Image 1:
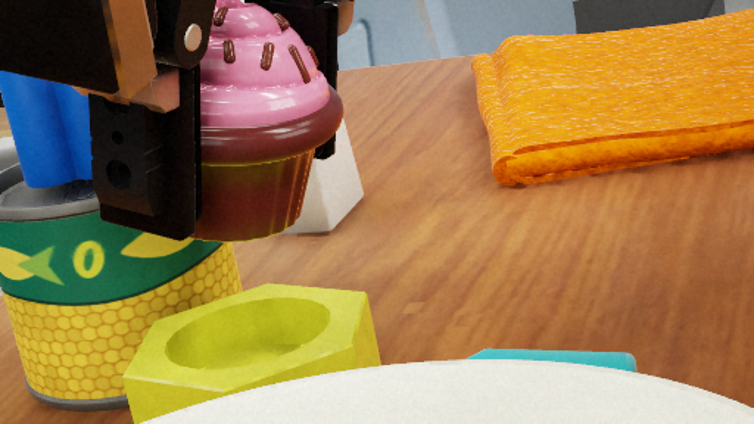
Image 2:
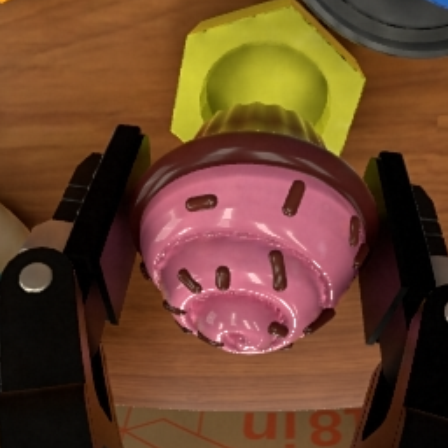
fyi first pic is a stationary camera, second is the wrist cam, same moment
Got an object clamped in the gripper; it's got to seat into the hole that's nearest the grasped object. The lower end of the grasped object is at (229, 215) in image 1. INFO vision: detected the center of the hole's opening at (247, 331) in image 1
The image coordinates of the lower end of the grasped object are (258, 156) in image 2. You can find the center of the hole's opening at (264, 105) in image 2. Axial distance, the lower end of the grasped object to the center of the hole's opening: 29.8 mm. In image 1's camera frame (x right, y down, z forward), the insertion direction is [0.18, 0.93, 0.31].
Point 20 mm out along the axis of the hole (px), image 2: (261, 132)
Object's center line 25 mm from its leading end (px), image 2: (253, 233)
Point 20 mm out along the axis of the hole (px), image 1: (229, 254)
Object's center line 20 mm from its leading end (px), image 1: (228, 133)

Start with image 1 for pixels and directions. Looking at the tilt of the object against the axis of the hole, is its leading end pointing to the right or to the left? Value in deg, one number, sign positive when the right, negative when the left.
-11

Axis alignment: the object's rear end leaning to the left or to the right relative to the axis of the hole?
Right
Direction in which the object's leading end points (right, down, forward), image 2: [0.03, -0.66, 0.75]

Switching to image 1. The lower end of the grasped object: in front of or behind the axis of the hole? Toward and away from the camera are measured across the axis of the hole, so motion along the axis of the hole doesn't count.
In front

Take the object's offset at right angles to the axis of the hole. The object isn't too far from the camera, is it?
No, it isn't.
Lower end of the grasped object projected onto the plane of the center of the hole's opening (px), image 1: (255, 331)

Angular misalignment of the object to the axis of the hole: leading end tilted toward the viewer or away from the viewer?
Away

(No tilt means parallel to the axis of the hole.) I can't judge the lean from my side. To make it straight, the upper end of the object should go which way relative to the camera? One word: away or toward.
away
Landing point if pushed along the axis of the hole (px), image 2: (264, 112)

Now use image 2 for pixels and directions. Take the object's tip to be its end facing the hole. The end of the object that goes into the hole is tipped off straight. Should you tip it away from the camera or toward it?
away

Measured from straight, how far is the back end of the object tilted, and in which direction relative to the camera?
13°, away from the camera
